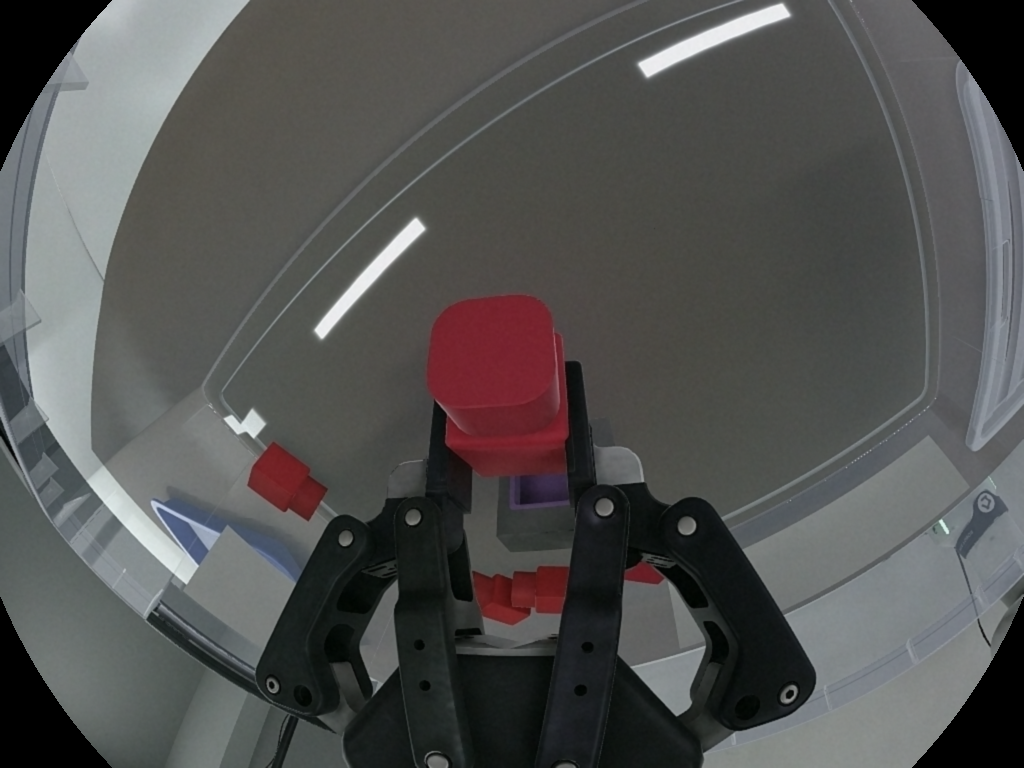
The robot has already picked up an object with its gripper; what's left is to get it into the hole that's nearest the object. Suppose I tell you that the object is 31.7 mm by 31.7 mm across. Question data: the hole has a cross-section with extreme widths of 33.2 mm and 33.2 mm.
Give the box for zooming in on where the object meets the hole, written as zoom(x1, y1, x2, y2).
zoom(270, 180, 720, 630)
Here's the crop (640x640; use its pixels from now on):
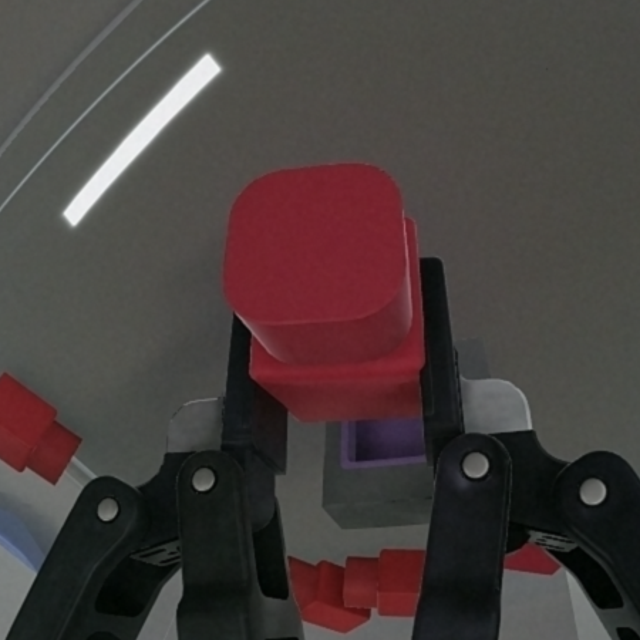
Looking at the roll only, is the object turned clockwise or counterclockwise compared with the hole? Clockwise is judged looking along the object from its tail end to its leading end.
clockwise
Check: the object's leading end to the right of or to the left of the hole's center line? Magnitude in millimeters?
left, 4.8 mm
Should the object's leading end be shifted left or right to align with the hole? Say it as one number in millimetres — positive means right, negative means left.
+4.8
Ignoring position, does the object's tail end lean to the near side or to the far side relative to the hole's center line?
near side
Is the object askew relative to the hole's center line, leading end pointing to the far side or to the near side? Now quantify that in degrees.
far side, 16°
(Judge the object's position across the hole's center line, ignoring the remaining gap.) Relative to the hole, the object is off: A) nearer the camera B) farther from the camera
A
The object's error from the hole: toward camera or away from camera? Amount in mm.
Toward camera, 8.0 mm.
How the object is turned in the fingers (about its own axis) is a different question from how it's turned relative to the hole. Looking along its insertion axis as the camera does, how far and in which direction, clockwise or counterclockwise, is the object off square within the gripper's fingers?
It's 2° clockwise off square in the fingers.
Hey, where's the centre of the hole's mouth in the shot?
x=398, y=411
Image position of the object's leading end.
x=360, y=357
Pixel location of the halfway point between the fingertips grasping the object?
x=345, y=290
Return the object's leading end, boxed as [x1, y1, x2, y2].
[296, 294, 428, 422]
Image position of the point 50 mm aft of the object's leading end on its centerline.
x=321, y=260
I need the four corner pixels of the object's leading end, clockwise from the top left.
x=299, y=303, x=420, y=294, x=428, y=416, x=296, y=422
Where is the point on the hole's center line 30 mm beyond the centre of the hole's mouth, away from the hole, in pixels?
x=381, y=361
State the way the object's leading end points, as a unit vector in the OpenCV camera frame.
[0.16, 0.43, 0.89]
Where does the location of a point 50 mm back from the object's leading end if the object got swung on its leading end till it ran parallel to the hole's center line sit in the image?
x=299, y=203
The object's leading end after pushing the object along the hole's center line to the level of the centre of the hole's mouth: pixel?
x=391, y=436
